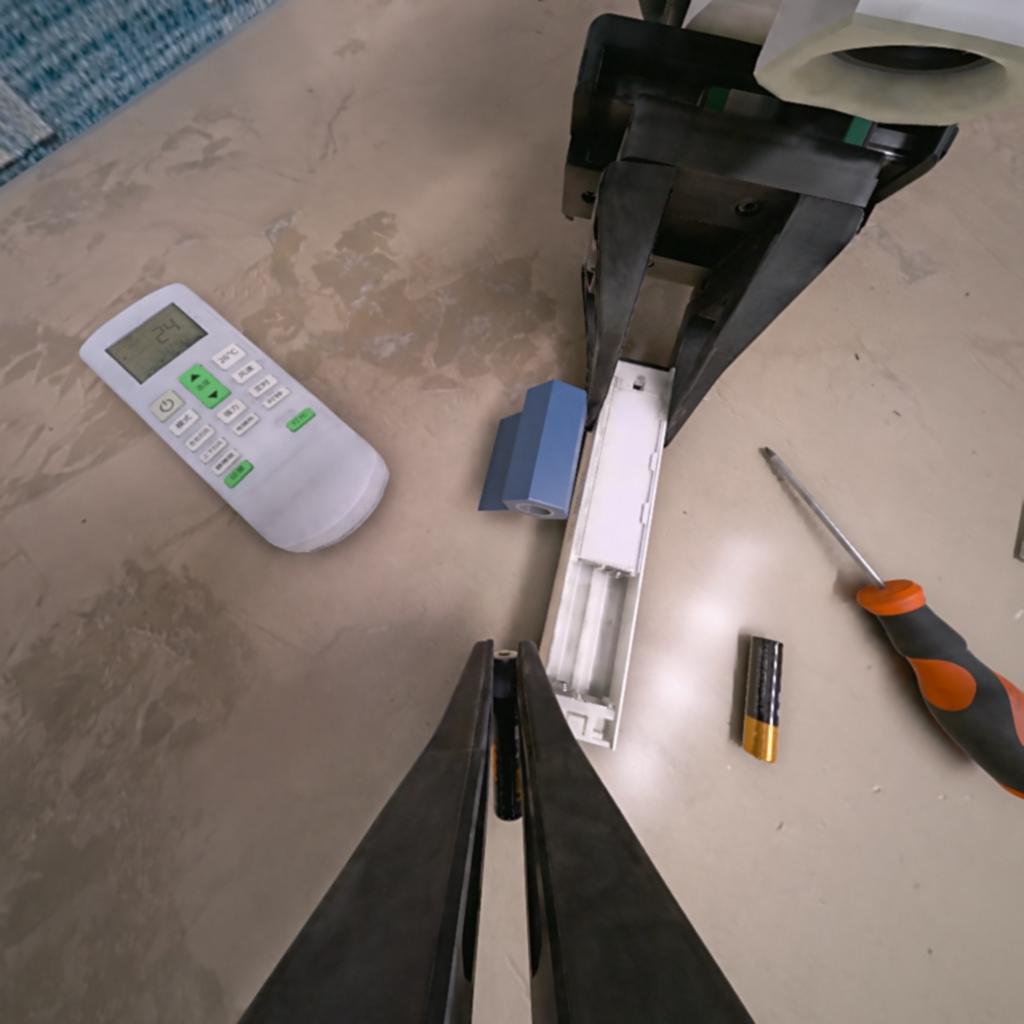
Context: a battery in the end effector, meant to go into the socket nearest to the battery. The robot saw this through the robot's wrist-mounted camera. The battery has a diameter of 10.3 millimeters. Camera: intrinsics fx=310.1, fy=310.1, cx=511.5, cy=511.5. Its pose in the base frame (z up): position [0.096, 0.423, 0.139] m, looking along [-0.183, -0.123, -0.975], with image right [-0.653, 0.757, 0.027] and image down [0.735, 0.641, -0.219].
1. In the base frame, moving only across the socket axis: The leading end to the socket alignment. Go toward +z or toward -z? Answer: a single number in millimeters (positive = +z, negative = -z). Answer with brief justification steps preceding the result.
Move to the right ≈ 0.3 mm, along [-0.47, 0.88, 0.05]
Move further from the camera ≈ 4.9 mm, along [-0.02, 0.04, -1.00]
z: 0.3 × 0.05 + 4.9 × -1.0 = -4.9 mm
Answer: -4.9

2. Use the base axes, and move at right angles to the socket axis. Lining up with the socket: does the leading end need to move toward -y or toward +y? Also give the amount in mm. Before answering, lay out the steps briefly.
Move to the right ≈ 0.3 mm, along [-0.47, 0.88, 0.05]
Move further from the camera ≈ 4.9 mm, along [-0.02, 0.04, -1.00]
y: 0.3 × 0.88 + 4.9 × 0.04 = 0.5 mm
Answer: +y, 0.5 mm

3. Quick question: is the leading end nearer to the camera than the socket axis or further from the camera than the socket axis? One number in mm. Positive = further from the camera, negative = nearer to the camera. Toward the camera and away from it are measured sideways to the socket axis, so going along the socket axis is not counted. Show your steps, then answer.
Leading end at (504, 651), socket at (534, 510)
Gap along the axis ≈ 49.6 mm
Pushed straight in, it lands at (534, 506)
Its miss has a component of 3.3 px nearer to the camera
Scale that way ≈ 0.67 px/mm
Offset = 3.3 / 0.67 = 4.9 mm
Answer: -4.9

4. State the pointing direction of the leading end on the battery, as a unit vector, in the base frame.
[-0.73, -0.68, 0.02]

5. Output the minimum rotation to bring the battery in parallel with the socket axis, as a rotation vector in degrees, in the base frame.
[1, -1, -15]

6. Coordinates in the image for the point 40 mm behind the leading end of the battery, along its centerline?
(509, 793)

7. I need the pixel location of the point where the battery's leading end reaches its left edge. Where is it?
(489, 651)

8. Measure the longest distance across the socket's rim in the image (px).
33 px

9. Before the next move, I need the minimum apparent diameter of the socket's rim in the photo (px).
8 px

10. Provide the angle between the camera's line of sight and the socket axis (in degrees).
76°

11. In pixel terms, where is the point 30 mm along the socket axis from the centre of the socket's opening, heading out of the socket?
(518, 590)

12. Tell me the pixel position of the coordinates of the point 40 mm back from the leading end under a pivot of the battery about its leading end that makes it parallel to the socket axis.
(474, 792)
